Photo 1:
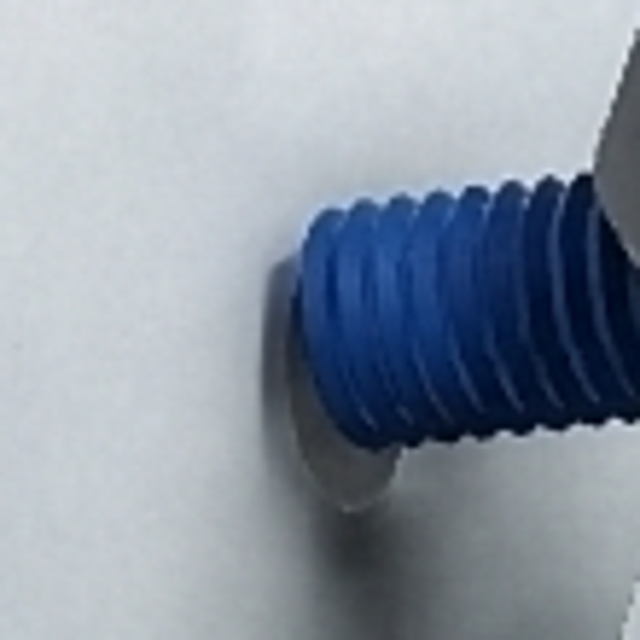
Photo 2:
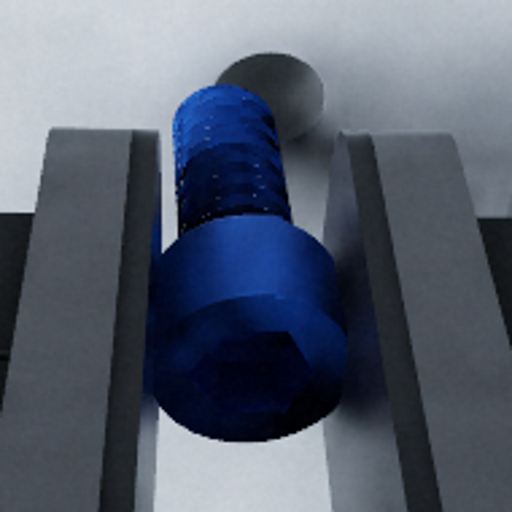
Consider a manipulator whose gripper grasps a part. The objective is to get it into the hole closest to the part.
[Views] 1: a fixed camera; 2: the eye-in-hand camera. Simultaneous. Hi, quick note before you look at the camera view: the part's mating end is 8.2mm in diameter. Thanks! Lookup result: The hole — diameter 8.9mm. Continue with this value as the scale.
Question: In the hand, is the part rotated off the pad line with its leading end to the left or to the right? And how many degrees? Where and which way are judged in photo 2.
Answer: left, 3°
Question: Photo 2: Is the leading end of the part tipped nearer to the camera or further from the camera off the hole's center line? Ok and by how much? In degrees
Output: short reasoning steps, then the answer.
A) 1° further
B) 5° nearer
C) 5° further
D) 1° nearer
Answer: Leading end at [223, 125]
20 mm back along its center line: [242, 287]
If it were straight, that would be at [238, 306]
The difference has a component of 18.0 px nearer to the camera
At about 10.35 px/mm, that's 18.0 / 10.35 = 1.7 mm
Its rear end leans asin(1.7 / 20) = 5° that way, so its leading end points further from the camera
Answer: C
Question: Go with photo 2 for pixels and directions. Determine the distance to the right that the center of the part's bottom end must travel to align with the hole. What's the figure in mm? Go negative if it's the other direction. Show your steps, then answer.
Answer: Leading end at [223, 125], hole at [267, 101]
Gap along the axis ≈ 1.7 mm
Pushed straight in, it lands at [222, 113]
Its miss has a component of 46.1 px to the left
Scale that way ≈ 12.32 px/mm
Offset = 46.1 / 12.32 = 3.7 mm
Answer: 3.7
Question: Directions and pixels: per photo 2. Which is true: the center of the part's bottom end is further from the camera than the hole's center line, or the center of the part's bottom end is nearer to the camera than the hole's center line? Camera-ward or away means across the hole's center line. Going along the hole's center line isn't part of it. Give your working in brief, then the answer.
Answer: Photo 2: leading end at [223, 125], hole at [267, 101]
Photo 1: leading end at [348, 327], hole at [352, 371]
Let g be the gap along the axis, d the offset away from photo 2's camera, and s the offset to the right in photo 2
s ≈ -3.7 mm
In photo 2 it looks 1.5 mm out along the axis: 0.6 g + 0.8 d + 0.03 s = 1.5
In photo 1 it looks -0.1 mm out along the axis: 0.9 g - 0.24 d + 0.37 s = -0.1
Solving: g = 1.6 mm, d = 0.8 mm
Answer: further
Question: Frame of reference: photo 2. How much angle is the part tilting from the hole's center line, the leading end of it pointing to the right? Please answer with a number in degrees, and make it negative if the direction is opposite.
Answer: -1
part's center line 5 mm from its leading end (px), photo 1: [490, 311]
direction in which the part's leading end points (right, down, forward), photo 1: [-0.90, 0.14, 0.41]
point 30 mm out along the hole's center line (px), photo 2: [305, 390]
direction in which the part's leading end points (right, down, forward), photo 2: [-0.06, -0.60, 0.80]
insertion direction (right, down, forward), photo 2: [-0.04, -0.67, 0.74]
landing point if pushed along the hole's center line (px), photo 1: [302, 330]
